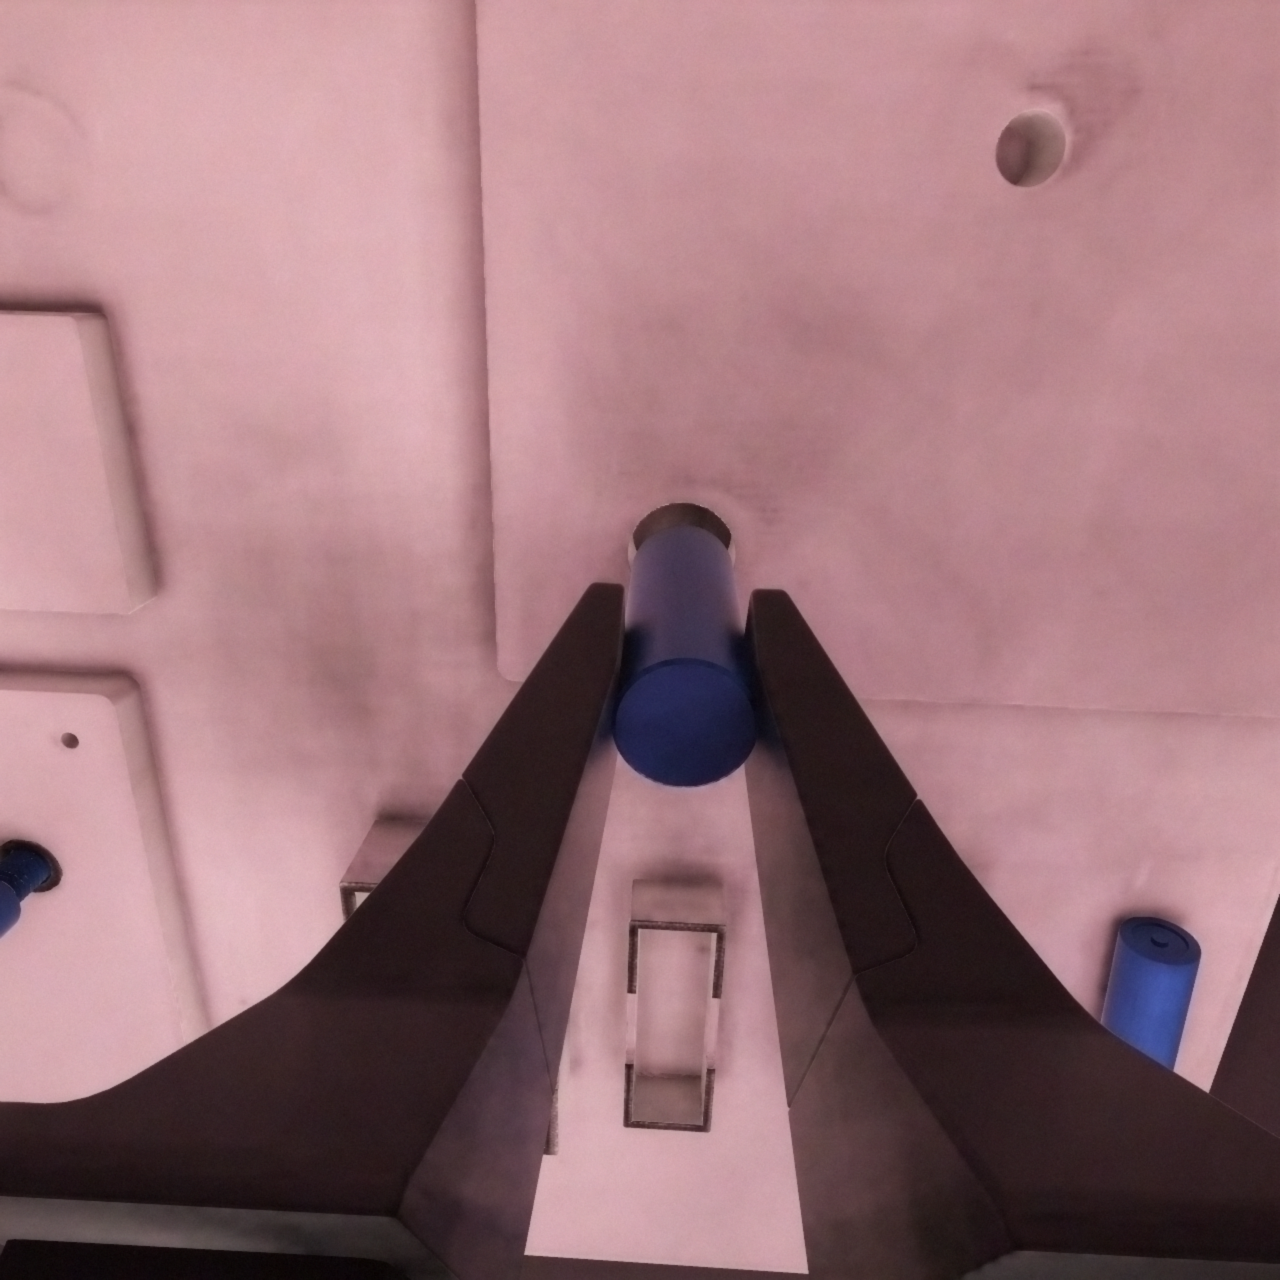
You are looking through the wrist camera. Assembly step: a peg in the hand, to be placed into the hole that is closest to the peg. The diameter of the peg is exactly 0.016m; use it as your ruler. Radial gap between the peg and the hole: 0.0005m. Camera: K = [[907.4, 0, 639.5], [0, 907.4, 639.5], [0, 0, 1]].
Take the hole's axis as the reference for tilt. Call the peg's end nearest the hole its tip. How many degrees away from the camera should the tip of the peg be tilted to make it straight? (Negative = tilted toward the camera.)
1.6°
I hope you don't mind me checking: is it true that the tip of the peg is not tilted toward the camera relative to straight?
No
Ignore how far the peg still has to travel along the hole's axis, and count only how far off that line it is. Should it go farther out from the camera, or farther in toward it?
Farther in toward the camera, 2 mm.
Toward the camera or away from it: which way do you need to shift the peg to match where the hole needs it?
Toward
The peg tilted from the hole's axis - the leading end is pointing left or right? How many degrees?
left, 0.6°
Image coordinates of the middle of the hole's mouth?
(681, 555)
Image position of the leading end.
(682, 572)
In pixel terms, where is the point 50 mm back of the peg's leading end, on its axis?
(684, 726)
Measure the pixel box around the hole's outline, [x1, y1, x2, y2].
[628, 502, 735, 606]
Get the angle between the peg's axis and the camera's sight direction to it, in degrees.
19.3°
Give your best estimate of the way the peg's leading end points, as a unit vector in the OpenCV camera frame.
[0.04, -0.40, 0.92]
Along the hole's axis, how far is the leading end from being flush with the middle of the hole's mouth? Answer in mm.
3 mm
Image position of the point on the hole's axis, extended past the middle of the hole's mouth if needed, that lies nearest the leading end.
(681, 561)
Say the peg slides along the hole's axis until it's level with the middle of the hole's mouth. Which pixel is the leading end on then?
(682, 566)
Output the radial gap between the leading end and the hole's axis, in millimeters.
2 mm
